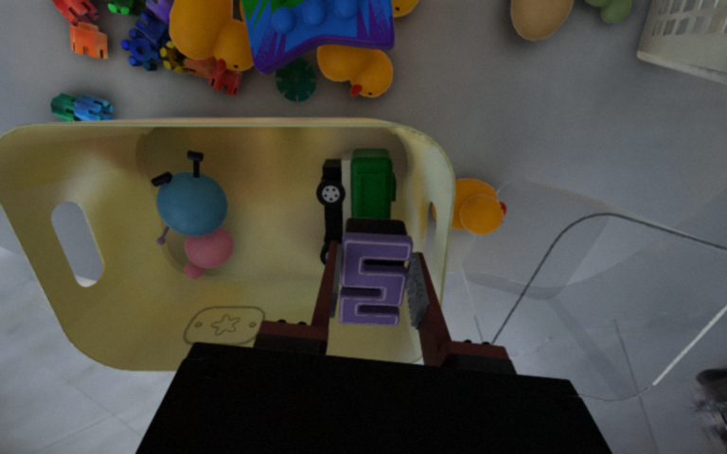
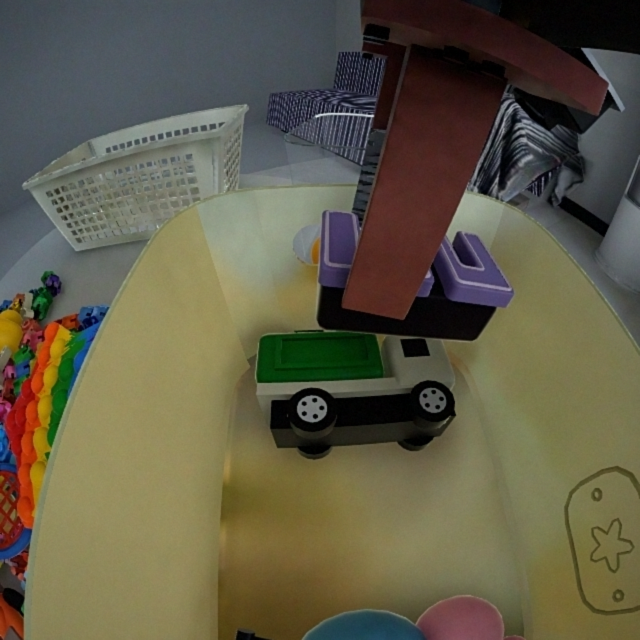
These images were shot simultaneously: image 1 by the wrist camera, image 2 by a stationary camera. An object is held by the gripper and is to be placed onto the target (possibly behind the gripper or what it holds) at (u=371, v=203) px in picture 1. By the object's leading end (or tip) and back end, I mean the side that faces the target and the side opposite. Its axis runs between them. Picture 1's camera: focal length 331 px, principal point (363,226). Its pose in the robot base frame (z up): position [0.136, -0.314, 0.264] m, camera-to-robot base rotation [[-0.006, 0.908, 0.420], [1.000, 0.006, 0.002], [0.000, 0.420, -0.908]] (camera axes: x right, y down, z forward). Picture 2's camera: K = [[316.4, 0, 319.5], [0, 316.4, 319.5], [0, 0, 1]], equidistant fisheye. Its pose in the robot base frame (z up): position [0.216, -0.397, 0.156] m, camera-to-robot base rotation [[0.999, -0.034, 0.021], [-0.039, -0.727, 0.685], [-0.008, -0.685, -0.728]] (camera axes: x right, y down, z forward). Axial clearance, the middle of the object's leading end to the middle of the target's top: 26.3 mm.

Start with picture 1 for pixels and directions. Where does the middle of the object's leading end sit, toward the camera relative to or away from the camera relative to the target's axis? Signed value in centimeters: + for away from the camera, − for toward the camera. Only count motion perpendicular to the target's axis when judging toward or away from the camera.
2.91

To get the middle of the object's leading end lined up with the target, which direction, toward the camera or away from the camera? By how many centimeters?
toward, 2.91 cm

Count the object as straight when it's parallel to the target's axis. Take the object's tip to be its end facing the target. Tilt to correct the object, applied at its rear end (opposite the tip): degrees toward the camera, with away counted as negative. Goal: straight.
7°

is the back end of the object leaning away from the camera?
yes

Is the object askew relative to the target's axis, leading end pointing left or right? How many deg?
left, 1 degree

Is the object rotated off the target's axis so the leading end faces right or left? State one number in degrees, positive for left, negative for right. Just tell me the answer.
1

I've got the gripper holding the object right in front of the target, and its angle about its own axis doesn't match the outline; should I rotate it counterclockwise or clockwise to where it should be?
Rotate it 4° counterclockwise.

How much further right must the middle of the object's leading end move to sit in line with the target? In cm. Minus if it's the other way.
0.17

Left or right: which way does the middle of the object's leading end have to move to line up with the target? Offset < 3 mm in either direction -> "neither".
neither
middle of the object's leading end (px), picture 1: (371,257)
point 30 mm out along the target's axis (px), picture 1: (372,220)
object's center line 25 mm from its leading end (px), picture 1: (372,281)
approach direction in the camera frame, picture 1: [0.00, -0.42, 0.91]
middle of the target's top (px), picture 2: (323,349)
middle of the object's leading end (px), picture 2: (395,305)
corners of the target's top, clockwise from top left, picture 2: (275,334), (369,330), (375,364), (273,368)
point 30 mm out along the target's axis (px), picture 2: (323,301)
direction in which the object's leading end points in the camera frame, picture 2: [-0.10, 0.70, 0.71]
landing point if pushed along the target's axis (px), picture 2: (386,346)
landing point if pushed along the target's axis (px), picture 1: (370,239)

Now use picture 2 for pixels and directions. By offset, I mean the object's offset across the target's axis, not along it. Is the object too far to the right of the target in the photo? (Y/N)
Y
